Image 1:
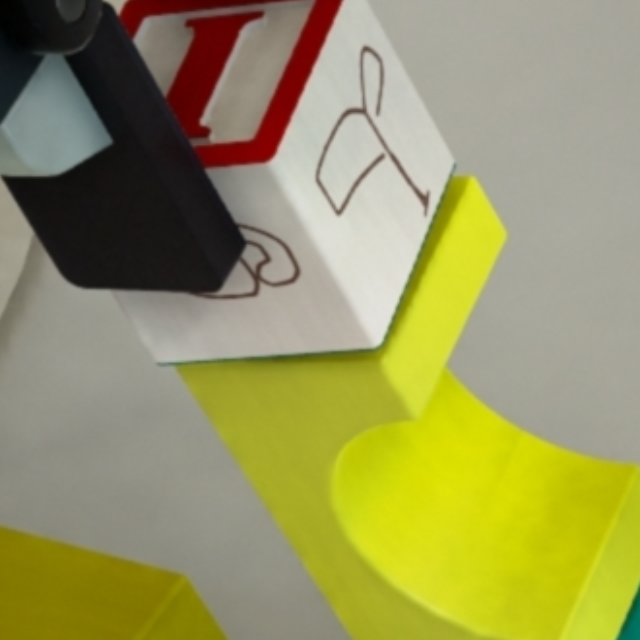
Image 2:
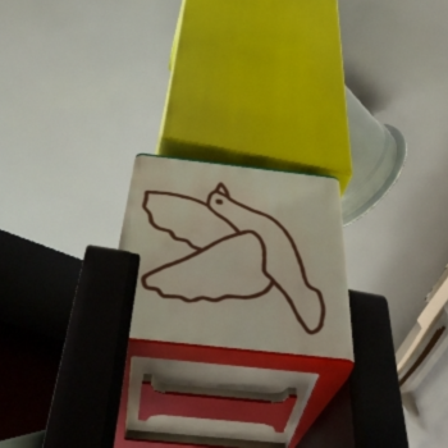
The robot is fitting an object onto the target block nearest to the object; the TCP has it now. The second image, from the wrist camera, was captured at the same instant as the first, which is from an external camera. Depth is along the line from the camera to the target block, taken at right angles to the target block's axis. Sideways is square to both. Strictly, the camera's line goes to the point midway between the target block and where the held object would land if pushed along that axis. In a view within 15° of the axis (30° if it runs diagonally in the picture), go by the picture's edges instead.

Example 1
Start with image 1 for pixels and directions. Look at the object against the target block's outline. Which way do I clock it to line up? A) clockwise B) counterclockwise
A
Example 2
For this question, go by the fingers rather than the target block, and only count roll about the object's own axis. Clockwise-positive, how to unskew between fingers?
+7°
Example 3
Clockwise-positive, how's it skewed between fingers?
-7°
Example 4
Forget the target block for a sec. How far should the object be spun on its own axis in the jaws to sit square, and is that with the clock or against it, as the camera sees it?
7 degrees with the clock
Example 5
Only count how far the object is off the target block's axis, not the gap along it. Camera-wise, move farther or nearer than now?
Farther
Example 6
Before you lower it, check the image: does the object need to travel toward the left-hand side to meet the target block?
No
